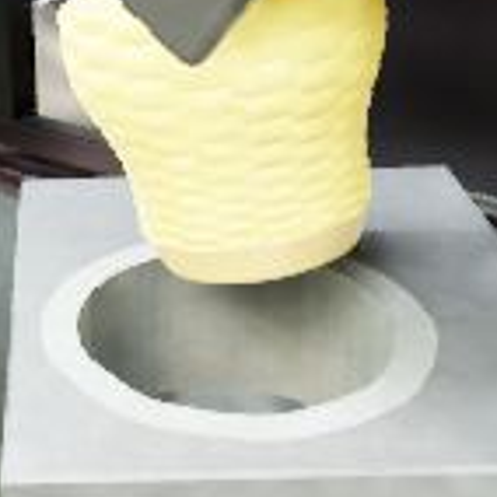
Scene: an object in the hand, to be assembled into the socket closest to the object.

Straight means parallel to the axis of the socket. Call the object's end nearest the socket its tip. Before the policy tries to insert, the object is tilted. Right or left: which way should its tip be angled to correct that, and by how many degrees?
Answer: Left, 12 degrees
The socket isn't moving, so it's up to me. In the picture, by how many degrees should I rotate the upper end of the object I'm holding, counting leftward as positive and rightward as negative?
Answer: -12°
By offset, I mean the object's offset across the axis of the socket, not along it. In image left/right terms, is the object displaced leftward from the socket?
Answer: No
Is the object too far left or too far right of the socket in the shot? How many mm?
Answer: Right, 3 mm
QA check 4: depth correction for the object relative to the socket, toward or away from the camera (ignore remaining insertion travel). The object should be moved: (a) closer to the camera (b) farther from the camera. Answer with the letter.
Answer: a
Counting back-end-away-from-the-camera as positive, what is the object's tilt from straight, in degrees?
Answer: 6 degrees
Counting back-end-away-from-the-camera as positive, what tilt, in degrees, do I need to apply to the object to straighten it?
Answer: -6 degrees
